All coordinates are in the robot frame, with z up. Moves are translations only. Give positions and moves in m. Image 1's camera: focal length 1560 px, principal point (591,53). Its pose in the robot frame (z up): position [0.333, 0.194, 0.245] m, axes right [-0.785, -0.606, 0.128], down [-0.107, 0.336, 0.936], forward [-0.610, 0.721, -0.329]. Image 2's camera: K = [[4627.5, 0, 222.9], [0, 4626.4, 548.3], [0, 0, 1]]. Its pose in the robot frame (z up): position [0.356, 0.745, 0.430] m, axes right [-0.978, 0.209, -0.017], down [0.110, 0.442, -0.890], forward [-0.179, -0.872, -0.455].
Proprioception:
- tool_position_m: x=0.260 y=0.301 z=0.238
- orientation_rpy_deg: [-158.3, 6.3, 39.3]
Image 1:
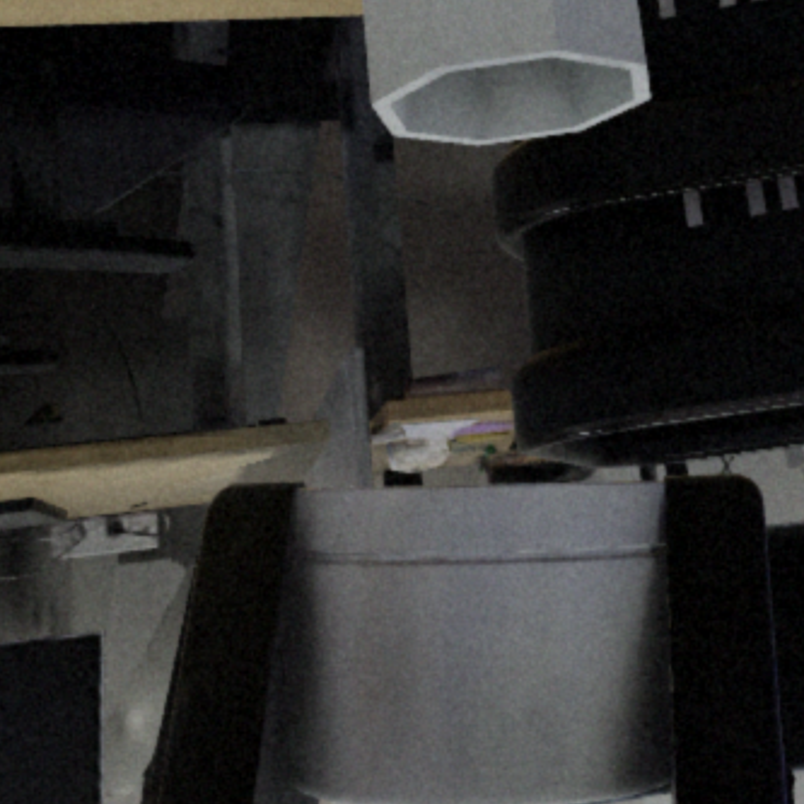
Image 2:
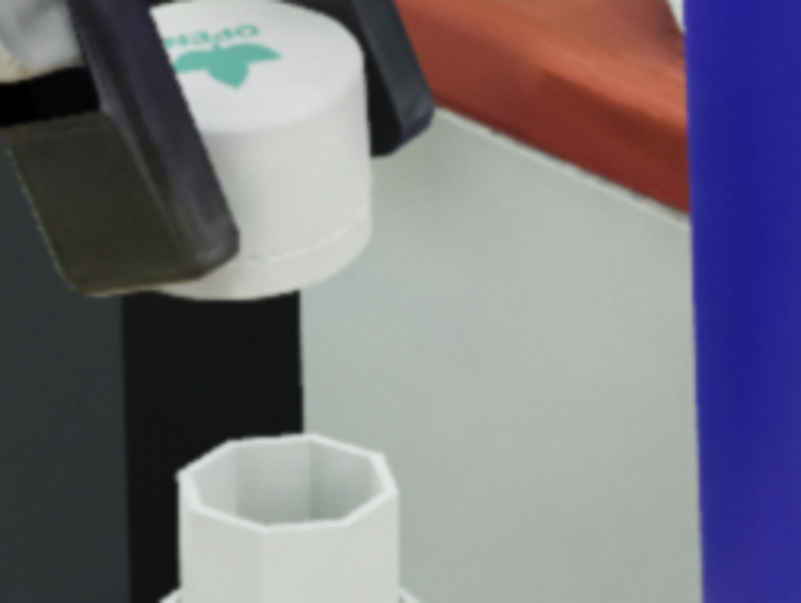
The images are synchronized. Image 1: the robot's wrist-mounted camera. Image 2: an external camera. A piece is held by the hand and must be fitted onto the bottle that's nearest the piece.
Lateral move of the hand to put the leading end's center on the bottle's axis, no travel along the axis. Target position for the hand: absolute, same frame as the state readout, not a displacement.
x=0.254 y=0.300 z=0.238

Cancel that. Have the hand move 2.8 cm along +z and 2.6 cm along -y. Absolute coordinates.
x=0.260 y=0.275 z=0.266
